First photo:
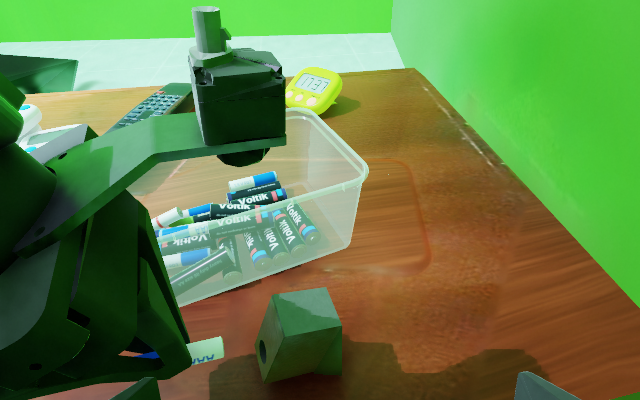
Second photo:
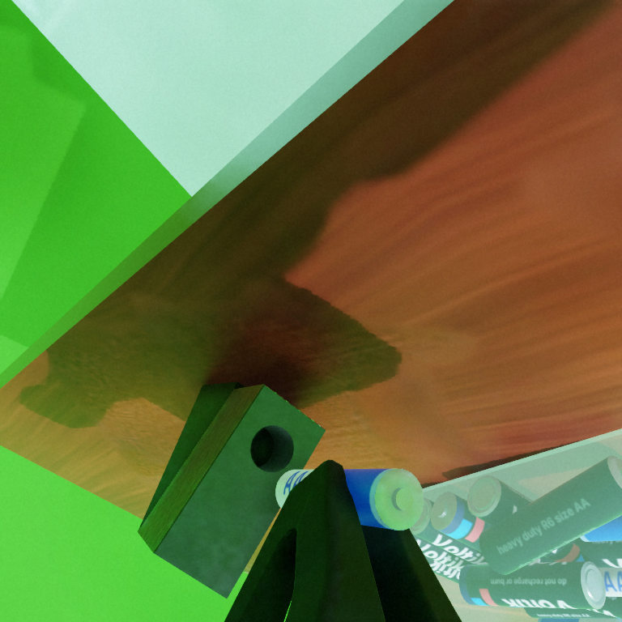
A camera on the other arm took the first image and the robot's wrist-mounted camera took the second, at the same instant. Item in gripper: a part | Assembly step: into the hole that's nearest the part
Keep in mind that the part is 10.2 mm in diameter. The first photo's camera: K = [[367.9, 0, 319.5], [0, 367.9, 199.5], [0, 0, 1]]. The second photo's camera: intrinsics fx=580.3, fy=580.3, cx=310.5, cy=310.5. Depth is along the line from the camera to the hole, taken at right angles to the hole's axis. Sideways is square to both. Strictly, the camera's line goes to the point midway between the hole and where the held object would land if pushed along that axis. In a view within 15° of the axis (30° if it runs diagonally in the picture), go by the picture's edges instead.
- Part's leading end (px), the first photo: [222, 346]
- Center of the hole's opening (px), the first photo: [262, 351]
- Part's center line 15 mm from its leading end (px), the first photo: [192, 353]
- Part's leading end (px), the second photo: [294, 491]
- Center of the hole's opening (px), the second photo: [272, 448]
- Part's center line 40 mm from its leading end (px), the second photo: [387, 498]
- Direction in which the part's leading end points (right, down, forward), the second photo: [-0.44, 0.24, 0.86]
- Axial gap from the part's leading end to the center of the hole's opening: 22.1 mm
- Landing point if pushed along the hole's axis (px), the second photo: [264, 482]
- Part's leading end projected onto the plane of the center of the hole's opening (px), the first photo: [264, 338]

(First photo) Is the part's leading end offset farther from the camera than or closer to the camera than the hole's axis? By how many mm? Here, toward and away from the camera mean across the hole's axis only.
Closer, 6.7 mm

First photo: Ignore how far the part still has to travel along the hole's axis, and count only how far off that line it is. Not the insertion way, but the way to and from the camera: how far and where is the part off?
6.7 mm too close to the camera

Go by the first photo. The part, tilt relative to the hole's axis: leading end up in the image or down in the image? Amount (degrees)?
Up, 2 degrees

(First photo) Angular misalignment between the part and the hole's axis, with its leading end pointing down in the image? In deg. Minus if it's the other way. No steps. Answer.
-2

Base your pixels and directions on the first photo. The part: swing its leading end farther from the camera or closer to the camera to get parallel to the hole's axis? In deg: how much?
Farther, 5 degrees

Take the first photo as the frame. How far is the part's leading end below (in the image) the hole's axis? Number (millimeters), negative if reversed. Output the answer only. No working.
-6.5

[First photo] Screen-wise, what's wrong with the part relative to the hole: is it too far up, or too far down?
It's too far up on the screen.
